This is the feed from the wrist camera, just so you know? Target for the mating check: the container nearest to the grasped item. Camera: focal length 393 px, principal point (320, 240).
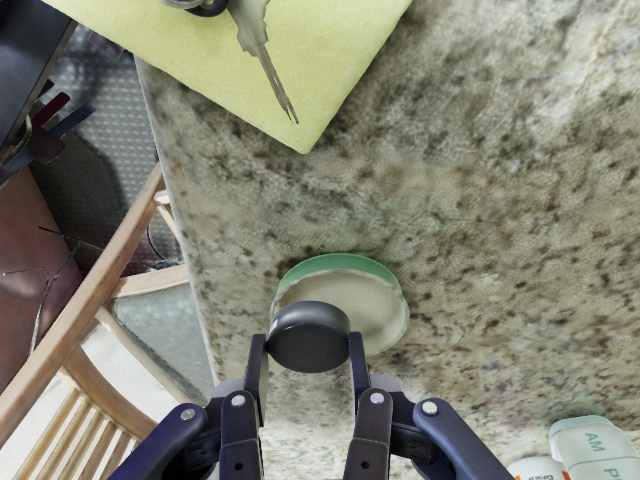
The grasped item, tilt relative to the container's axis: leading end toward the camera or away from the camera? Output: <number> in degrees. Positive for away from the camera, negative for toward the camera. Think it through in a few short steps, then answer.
Leading end at (311, 327)
10 mm back along its center line: (310, 344)
If it were straight, that would be at (310, 344)
The difference has a component of 0.0 px away from the camera
At about 1.28 px/mm, that's 0.0 / 1.28 = 0.0 mm
Its rear end leans asin(0.0 / 10) = 0° that way
So: 0
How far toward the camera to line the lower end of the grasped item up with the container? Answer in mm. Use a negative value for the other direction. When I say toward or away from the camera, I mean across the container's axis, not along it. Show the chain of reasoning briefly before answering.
Leading end at (311, 327), container at (339, 321)
Gap along the axis ≈ 12.2 mm
Pushed straight in, it lands at (312, 308)
Its miss has a component of 12.0 px toward the camera
Scale that way ≈ 1.25 px/mm
Offset = 12.0 / 1.25 = 9.6 mm
So: -9.6
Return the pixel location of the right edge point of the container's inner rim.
(405, 323)
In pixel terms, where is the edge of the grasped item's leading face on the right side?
(351, 327)
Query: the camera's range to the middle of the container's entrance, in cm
21.5 cm
